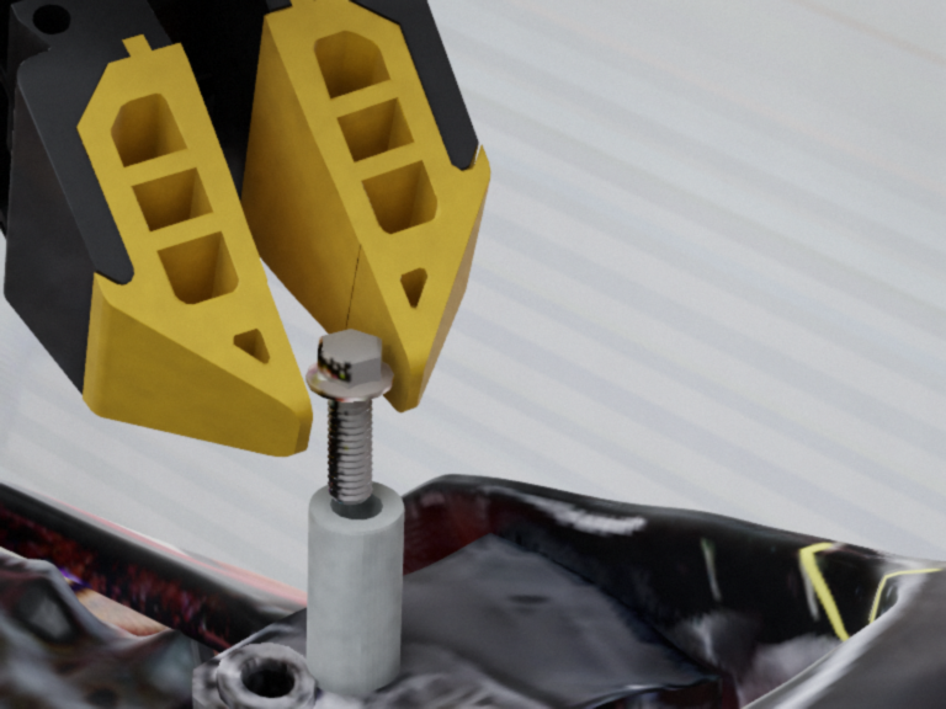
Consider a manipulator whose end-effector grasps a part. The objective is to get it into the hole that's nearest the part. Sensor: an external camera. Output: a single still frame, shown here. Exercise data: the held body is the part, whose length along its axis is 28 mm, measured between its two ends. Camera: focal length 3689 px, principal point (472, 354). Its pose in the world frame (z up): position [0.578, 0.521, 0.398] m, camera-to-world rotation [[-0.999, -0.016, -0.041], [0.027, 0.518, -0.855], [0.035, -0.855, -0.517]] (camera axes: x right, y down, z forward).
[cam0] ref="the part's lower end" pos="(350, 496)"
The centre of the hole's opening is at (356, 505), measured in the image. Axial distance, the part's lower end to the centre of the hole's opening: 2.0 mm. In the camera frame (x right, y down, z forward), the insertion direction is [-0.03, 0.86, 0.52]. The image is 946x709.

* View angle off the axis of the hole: 56.5°
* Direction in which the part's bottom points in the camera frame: [0.00, 0.88, 0.48]
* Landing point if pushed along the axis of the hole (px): (350, 506)
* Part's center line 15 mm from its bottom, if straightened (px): (352, 416)
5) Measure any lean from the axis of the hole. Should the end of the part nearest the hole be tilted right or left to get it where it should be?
left
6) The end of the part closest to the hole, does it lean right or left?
It leans right.
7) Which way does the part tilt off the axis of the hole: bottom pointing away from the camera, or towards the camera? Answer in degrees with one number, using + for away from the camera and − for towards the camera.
-2.3
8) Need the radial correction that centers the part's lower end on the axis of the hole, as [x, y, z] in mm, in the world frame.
[-1.0, -0.4, 0.0]
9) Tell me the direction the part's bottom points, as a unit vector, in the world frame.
[-0.03, 0.04, -1.00]
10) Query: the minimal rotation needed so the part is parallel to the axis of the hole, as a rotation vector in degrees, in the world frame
[-2, -2, 0]
